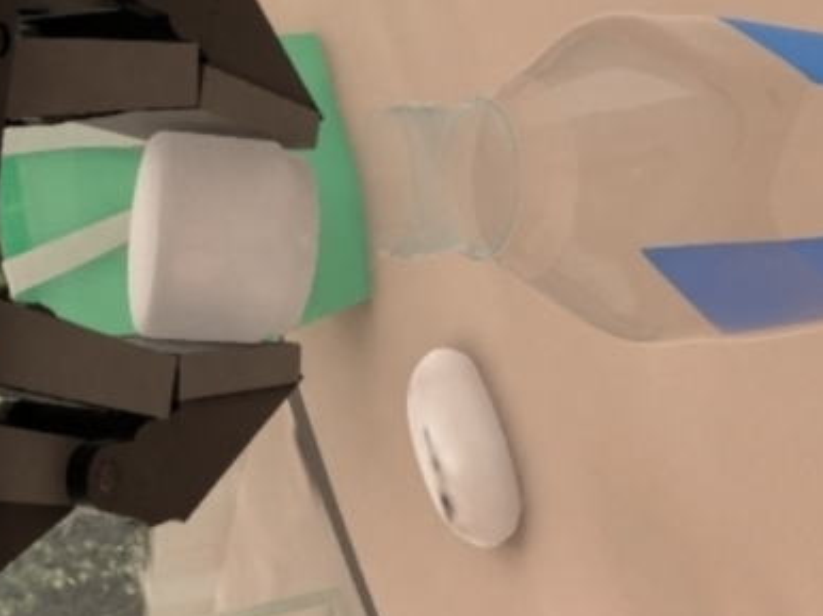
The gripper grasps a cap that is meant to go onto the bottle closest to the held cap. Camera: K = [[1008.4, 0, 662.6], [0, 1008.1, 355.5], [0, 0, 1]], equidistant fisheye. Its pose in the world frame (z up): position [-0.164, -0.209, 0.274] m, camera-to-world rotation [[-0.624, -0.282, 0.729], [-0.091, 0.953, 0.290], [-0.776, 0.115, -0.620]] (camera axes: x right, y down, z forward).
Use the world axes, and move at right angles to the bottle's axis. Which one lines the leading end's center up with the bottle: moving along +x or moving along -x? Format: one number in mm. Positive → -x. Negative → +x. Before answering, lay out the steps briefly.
Move toward the bottom of the picture ≈ -9.3 mm, along [-0.18, 0.98, 0.00]
Move to the far side ≈ -0.3 mm, along [0.98, 0.18, 0.00]
x: -9.3 × -0.18 + -0.3 × 0.98 = 1.4 mm
Answer: -1.4
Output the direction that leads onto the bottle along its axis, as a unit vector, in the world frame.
[0.00, 0.00, -1.00]
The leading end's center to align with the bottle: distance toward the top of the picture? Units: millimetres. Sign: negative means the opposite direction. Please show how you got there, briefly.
Leading end at (290, 243), bottle at (391, 181)
Gap along the axis ≈ 18.5 mm
Pushed straight on, it lands at (393, 236)
Its miss has a component of 55.4 px toward the bottom of the picture
Scale that way ≈ 5.93 px/mm
Offset = 55.4 / 5.93 = 9.3 mm
Answer: 9.3
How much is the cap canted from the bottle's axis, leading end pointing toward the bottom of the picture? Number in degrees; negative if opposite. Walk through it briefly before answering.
Leading end at (290, 243)
20 mm back along its center line: (170, 234)
If it were straight, that would be at (170, 253)
The difference has a component of 18.4 px toward the top of the picture
At about 6.52 px/mm, that's 18.4 / 6.52 = 2.8 mm
Its rear end leans asin(2.8 / 20) = 8° that way, so its leading end points toward the bottom of the picture
Answer: 8
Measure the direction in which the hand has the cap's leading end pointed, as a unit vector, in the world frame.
[-0.04, 0.14, -0.99]
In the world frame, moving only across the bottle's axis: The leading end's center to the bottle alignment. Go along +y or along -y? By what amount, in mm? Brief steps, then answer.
Move toward the bottom of the picture ≈ -9.3 mm, along [-0.18, 0.98, 0.00]
Move to the far side ≈ -0.3 mm, along [0.98, 0.18, 0.00]
y: -9.3 × 0.98 + -0.3 × 0.18 = -9.2 mm
Answer: -y, 9.2 mm
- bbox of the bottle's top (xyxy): [362, 101, 426, 259]
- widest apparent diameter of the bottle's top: 158 px
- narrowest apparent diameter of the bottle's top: 64 px
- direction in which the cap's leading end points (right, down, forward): [0.78, 0.03, 0.63]
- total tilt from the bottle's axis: 8°
